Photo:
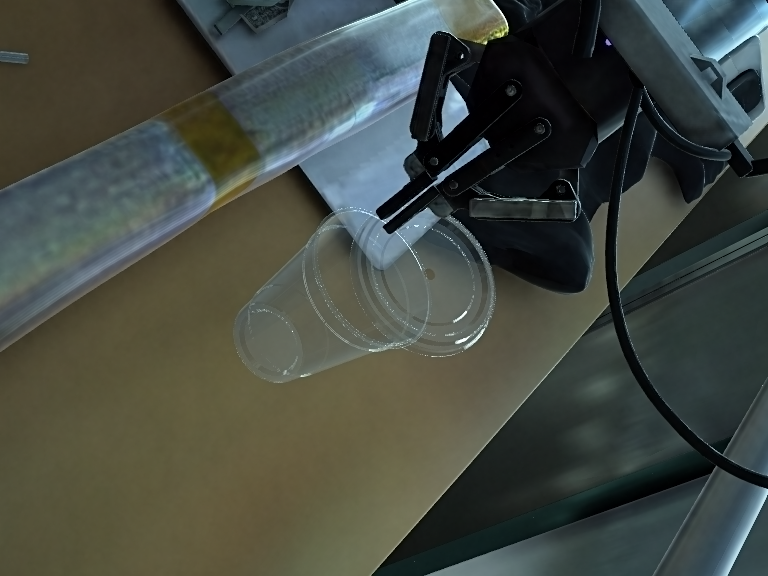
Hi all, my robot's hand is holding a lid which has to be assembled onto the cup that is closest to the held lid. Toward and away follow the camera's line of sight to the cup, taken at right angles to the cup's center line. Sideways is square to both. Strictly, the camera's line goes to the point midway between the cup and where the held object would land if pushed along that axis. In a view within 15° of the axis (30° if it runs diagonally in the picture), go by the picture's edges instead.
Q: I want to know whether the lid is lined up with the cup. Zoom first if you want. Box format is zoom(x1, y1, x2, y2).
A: zoom(230, 140, 530, 440)
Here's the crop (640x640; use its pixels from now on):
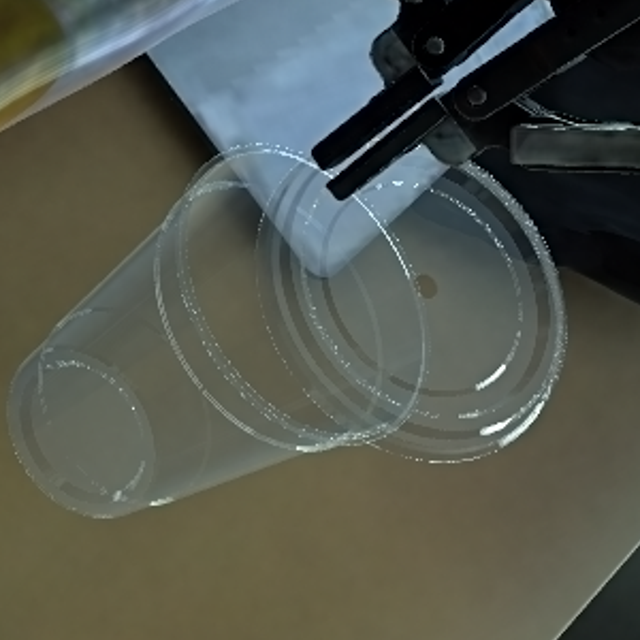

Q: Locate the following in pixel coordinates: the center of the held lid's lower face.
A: (411,296)

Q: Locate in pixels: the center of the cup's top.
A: (308,291)

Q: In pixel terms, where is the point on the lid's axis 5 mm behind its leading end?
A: (420,289)

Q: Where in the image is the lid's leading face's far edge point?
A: (522,224)

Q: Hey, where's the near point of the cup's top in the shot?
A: (211,349)

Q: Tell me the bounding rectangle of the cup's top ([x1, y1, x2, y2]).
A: [178, 143, 430, 444]

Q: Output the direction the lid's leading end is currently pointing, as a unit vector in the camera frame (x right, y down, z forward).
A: [-0.47, 0.37, 0.80]

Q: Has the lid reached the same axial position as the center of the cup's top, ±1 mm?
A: no

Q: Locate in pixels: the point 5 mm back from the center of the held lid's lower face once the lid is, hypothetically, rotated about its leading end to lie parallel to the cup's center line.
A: (423,289)

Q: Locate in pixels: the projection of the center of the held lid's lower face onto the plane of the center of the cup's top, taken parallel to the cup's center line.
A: (350,333)

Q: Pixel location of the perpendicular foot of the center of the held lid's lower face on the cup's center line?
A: (369,253)

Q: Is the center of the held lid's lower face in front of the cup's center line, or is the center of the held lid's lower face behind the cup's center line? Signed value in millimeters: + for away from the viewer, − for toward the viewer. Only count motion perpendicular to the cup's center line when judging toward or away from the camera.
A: 5.7

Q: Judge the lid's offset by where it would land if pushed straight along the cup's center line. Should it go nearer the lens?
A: Yes

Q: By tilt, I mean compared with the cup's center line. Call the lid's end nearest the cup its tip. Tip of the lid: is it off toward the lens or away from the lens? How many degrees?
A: Away from the lens, 13°
